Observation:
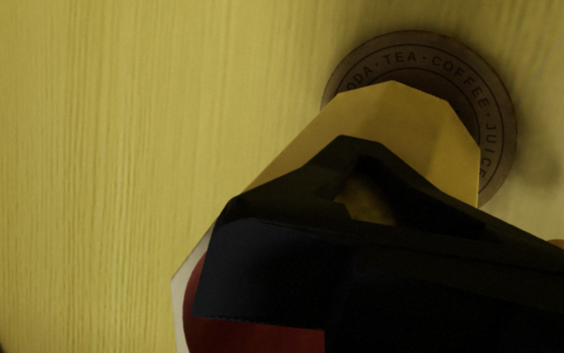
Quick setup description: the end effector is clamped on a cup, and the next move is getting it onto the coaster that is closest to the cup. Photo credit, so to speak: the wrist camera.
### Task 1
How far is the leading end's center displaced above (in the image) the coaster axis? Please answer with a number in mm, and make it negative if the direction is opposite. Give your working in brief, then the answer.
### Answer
Leading end at (392, 165), coaster at (414, 131)
Gap along the axis ≈ 19.2 mm
Pushed straight on, it lands at (402, 149)
Its miss has a component of 18.3 px down in the image
Scale that way ≈ 1.96 px/mm
Offset = 18.3 / 1.96 = 9.3 mm
Answer: -9.3

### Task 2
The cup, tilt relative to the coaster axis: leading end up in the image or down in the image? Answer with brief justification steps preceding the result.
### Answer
Leading end at (392, 165)
50 mm back along its center line: (364, 228)
If it were straight, that would be at (355, 223)
The difference has a component of 3.9 px down in the image
At about 2.54 px/mm, that's 3.9 / 2.54 = 1.5 mm
Its tail end leans asin(1.5 / 50) = 2° that way, so its leading end points up in the image
Answer: Up

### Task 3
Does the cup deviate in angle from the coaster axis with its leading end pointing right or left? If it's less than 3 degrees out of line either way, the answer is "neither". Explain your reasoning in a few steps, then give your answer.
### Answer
Leading end at (392, 165)
50 mm back along its center line: (364, 228)
If it were straight, that would be at (355, 223)
The difference has a component of 8.7 px right
At about 2.67 px/mm, that's 8.7 / 2.67 = 3.3 mm
Its tail end leans asin(3.3 / 50) = 4° that way, so its leading end points left
Answer: Left

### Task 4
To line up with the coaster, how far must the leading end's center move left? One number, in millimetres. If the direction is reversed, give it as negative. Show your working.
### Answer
Leading end at (392, 165), coaster at (414, 131)
Gap along the axis ≈ 19.2 mm
Pushed straight on, it lands at (402, 149)
Its miss has a component of 11.3 px left
Scale that way ≈ 2.03 px/mm
Offset = 11.3 / 2.03 = 5.6 mm
Answer: -5.6
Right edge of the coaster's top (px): (517, 139)
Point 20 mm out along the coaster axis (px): (403, 147)
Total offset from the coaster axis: 10.9 mm
